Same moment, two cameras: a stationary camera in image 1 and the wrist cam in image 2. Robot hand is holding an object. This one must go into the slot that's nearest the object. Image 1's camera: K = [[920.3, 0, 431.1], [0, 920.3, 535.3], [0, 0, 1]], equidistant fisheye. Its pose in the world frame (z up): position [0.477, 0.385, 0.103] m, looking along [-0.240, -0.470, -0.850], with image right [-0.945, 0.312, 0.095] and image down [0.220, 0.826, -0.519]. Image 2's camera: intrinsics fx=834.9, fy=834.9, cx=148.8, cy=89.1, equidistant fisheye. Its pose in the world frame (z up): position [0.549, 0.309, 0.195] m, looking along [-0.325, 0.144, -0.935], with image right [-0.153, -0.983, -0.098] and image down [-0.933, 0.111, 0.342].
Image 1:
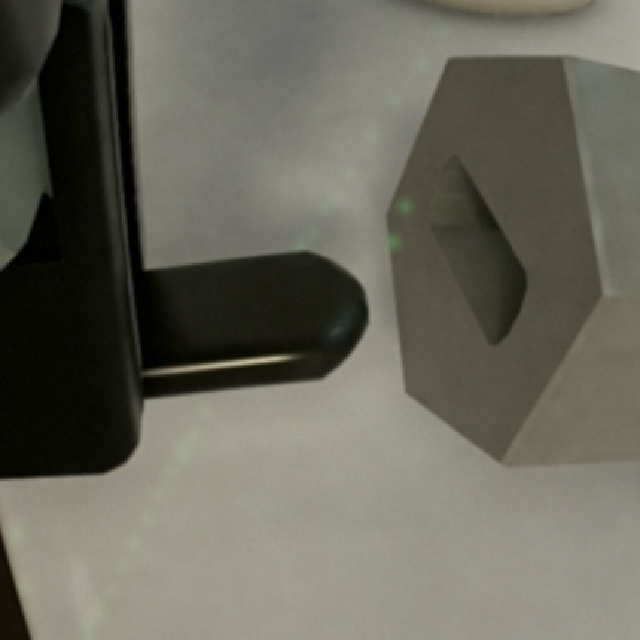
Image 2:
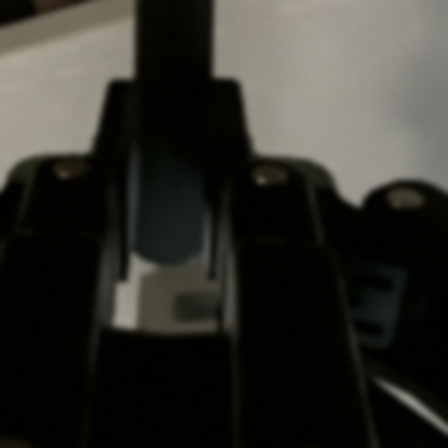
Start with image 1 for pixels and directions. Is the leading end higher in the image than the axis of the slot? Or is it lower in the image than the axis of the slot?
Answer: Lower
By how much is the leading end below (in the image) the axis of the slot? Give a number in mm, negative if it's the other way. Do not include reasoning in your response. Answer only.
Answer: 5.7
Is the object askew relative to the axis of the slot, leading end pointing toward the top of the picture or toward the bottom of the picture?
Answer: Up
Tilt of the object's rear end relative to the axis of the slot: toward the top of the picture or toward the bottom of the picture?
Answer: Down
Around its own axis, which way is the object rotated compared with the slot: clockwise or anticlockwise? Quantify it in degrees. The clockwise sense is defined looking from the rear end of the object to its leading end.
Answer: 11 deg anticlockwise
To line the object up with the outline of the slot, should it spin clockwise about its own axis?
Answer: Yes
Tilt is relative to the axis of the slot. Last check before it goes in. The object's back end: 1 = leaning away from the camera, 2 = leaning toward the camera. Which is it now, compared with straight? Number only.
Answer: 1
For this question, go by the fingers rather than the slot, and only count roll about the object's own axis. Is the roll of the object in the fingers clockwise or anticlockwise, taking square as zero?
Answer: Anticlockwise
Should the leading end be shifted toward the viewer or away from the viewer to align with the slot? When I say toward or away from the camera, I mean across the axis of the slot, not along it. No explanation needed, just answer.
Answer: Away
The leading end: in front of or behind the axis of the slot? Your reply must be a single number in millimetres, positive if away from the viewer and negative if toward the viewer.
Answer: -7.1
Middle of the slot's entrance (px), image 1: (472, 245)
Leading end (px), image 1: (367, 305)
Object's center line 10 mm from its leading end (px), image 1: (245, 317)
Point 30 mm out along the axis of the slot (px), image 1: (152, 234)
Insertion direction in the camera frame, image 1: [0.89, -0.09, 0.44]
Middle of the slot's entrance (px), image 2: (220, 304)
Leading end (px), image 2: (168, 265)
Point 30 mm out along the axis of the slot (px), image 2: (202, 201)
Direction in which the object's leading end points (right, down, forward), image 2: [-0.02, 0.96, 0.29]
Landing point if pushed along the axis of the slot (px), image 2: (178, 308)
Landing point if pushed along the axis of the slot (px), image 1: (508, 309)
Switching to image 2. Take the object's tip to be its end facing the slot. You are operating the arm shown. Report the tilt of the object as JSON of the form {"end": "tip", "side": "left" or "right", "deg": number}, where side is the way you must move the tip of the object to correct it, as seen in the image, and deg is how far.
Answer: {"end": "tip", "side": "right", "deg": 12}
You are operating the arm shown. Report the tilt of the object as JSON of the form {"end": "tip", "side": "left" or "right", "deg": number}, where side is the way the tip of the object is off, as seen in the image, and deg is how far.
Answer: {"end": "tip", "side": "left", "deg": 12}
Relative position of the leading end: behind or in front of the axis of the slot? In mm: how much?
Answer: 1.3 mm behind
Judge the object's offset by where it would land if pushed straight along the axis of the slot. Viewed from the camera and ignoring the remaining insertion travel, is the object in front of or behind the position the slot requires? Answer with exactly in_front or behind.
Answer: behind
